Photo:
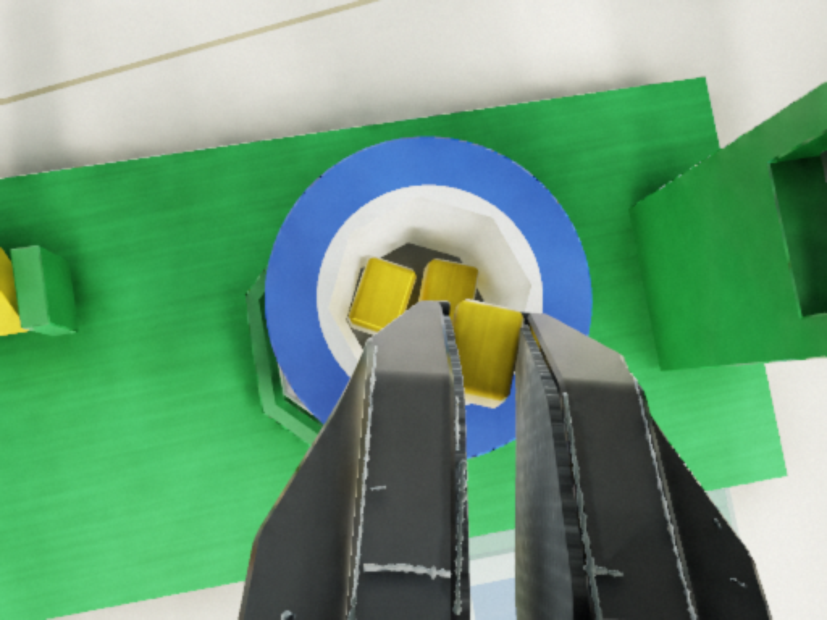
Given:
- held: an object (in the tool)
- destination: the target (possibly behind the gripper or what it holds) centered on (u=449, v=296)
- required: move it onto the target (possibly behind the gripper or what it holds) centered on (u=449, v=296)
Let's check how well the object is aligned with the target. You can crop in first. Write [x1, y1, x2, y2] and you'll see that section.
[310, 210, 630, 530]
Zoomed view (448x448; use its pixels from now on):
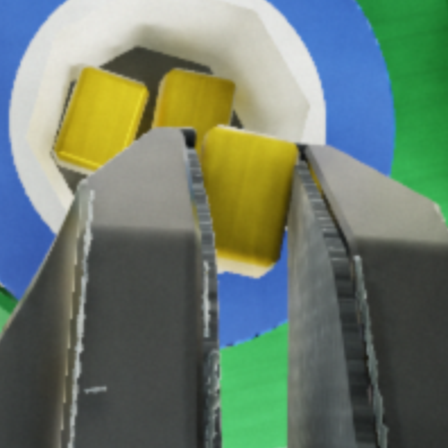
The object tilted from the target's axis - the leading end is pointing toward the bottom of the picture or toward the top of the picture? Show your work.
Leading end at (234, 210)
10 mm back along its center line: (245, 188)
If it were straight, that would be at (254, 205)
The difference has a component of 16.9 px toward the top of the picture
At about 12.53 px/mm, that's 16.9 / 12.53 = 1.3 mm
Its tail end leans asin(1.3 / 10) = 7° that way, so its leading end points toward the bottom of the picture
Answer: Down
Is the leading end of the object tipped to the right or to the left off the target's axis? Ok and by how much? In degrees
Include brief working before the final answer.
Leading end at (234, 210)
10 mm back along its center line: (245, 188)
If it were straight, that would be at (254, 205)
The difference has a component of 8.3 px to the left
At about 12.4 px/mm, that's 8.3 / 12.4 = 0.7 mm
Its tail end leans asin(0.7 / 10) = 4° that way, so its leading end points to the right
Answer: 4° right
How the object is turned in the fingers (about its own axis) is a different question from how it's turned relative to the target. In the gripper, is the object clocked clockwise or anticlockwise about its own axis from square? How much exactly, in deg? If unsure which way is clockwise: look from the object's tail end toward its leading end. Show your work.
Across its leading end, its midline runs from (190, 201) to (279, 220)
Square in the fingers, that would run from (189, 208) to (280, 213)
So it's rolled about 9° clockwise
Answer: 9° clockwise
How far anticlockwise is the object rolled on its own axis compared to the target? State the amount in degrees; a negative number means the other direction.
-2
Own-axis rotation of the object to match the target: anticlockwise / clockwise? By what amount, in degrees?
2° anticlockwise
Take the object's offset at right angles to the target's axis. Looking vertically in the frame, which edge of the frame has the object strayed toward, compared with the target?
The bottom edge
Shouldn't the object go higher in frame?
Yes
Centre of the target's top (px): (195, 120)
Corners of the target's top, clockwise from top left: (167, 64), (240, 78), (222, 177), (149, 163)
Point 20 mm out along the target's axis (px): (222, 96)
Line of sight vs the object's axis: 11°
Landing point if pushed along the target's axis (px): (196, 221)
